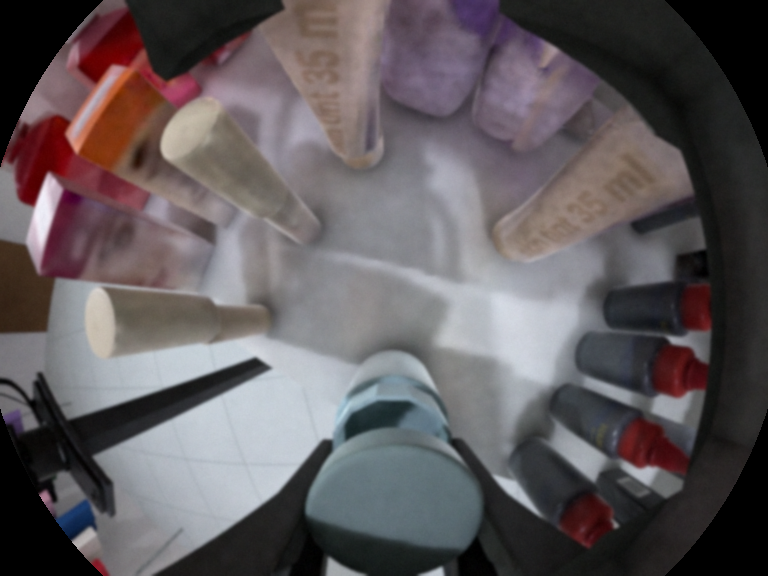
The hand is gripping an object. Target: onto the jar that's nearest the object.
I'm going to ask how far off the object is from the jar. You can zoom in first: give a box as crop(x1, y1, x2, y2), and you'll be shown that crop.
crop(260, 306, 530, 576)
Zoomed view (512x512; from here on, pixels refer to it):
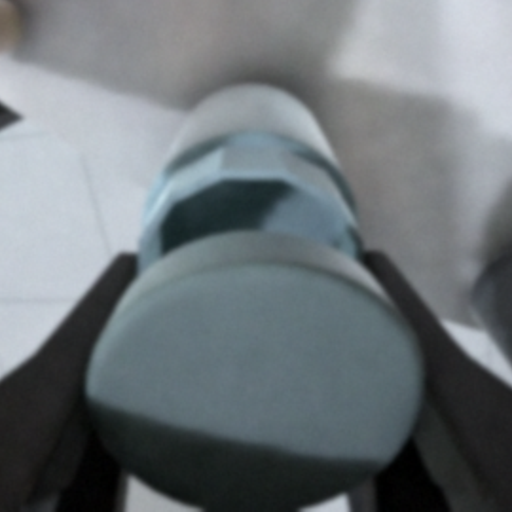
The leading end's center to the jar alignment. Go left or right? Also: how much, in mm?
left, 1 mm
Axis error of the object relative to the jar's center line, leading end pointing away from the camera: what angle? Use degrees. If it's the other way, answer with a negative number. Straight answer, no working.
10
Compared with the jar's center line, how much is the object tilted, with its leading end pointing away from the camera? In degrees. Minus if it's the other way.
10
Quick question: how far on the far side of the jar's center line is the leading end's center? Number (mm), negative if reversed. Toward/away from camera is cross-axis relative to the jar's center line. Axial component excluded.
10
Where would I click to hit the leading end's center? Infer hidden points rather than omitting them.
(253, 355)
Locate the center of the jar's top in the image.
(250, 272)
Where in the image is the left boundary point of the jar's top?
(135, 268)
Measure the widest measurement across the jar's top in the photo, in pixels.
227 px
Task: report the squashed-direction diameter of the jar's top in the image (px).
187 px
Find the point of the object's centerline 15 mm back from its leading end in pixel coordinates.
(257, 409)
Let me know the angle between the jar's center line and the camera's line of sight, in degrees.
30°
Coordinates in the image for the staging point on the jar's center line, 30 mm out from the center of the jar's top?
(249, 398)
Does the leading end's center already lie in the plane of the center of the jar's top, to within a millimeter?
no
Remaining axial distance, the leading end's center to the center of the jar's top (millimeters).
10 mm
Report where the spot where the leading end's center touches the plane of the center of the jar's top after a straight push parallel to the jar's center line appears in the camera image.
(253, 321)
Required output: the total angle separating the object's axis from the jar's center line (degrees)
10°
